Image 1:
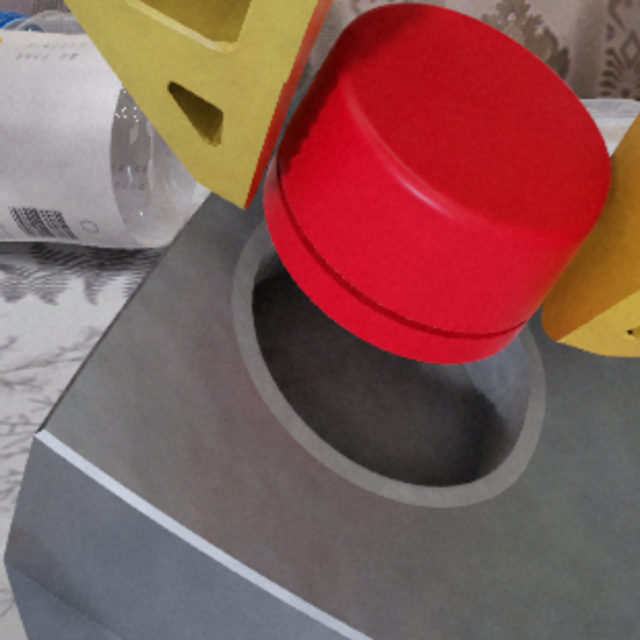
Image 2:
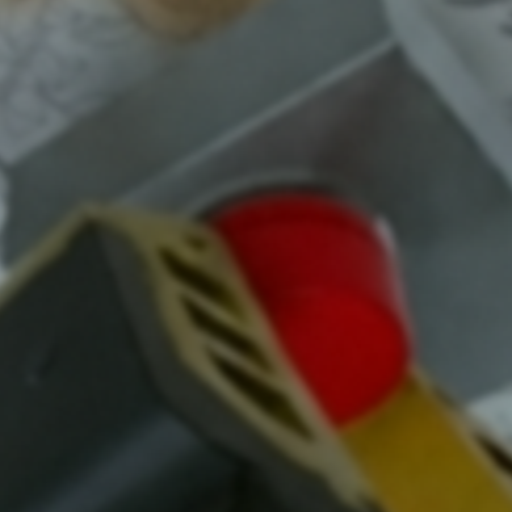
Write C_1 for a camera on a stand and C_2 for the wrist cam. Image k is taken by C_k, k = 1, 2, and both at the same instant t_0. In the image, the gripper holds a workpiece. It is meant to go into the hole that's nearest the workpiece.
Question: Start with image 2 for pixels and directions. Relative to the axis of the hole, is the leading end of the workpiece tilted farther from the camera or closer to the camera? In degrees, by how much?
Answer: farther, 4°
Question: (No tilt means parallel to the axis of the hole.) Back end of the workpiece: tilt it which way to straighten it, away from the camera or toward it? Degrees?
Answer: Away from the camera, 4°
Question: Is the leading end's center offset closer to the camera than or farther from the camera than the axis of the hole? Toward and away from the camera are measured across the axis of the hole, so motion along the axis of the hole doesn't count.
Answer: closer
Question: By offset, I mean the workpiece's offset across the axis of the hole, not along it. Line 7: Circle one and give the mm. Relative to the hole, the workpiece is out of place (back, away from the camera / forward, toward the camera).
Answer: Forward, toward the camera, 6.2 mm
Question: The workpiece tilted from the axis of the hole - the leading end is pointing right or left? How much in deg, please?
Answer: 0°
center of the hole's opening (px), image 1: [398, 340]
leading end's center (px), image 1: [402, 237]
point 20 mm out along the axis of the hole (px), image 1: [500, 211]
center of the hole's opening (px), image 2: [281, 263]
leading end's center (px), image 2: [283, 278]
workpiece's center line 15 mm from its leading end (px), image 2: [295, 362]
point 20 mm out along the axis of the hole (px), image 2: [297, 374]
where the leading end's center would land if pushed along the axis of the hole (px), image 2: [276, 233]
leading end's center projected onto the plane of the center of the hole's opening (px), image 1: [364, 290]
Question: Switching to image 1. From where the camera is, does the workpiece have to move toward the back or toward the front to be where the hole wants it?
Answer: front
